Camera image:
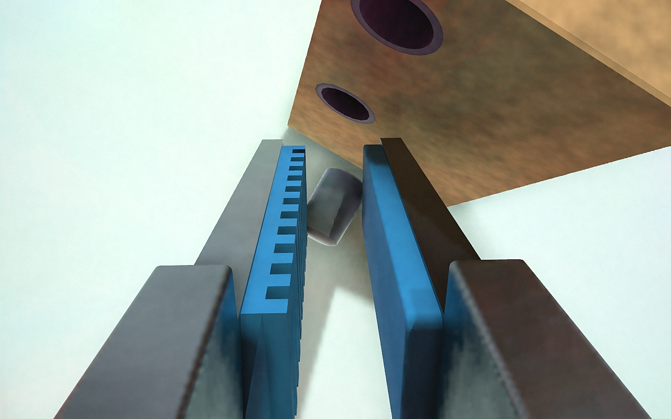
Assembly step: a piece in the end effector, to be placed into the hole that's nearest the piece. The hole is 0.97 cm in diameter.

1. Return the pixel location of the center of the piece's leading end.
(347, 178)
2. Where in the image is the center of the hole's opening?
(345, 104)
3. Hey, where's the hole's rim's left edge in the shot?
(321, 90)
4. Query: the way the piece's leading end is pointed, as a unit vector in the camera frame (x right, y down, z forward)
[0.46, -0.85, 0.24]
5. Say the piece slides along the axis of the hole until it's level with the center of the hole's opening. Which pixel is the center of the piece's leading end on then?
(376, 127)
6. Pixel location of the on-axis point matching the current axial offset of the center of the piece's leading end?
(315, 156)
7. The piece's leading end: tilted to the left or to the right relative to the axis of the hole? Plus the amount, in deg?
0°
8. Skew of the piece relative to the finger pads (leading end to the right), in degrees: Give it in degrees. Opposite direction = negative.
28
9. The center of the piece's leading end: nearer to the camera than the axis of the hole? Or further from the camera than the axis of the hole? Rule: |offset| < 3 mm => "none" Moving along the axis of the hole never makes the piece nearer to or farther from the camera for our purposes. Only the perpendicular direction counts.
none
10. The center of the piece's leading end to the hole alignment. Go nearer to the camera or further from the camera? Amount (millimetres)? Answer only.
Nearer, 2.2 mm
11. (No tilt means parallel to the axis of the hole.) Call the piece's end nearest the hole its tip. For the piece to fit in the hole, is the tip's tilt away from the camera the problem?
Yes
